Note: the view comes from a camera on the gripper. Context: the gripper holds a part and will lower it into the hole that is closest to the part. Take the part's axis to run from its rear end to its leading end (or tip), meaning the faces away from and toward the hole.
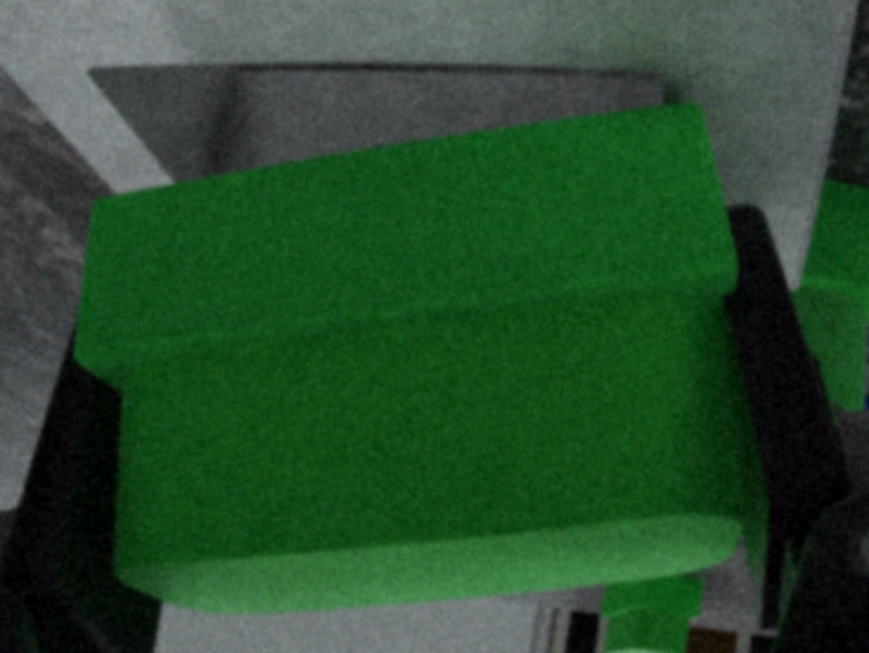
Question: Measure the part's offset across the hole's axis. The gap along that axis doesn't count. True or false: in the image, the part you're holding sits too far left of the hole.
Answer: False

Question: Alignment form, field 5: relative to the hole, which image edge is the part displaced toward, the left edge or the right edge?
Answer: Right edge

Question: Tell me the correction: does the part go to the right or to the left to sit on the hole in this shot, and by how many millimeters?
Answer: To the left, 5 millimeters

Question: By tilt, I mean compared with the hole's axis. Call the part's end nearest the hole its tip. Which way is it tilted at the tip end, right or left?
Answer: left

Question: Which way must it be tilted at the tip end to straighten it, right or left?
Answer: right

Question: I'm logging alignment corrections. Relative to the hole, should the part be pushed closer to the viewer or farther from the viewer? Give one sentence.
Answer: It should be pushed farther from the viewer.

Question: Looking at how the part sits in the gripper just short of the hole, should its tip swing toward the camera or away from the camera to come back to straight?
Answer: Its tip should swing 6° toward the camera.

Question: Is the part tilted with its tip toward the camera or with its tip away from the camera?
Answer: It's tilted 6° with its tip away from the camera.

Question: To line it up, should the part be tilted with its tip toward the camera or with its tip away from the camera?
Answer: Tilt it 6° with its tip toward the camera.
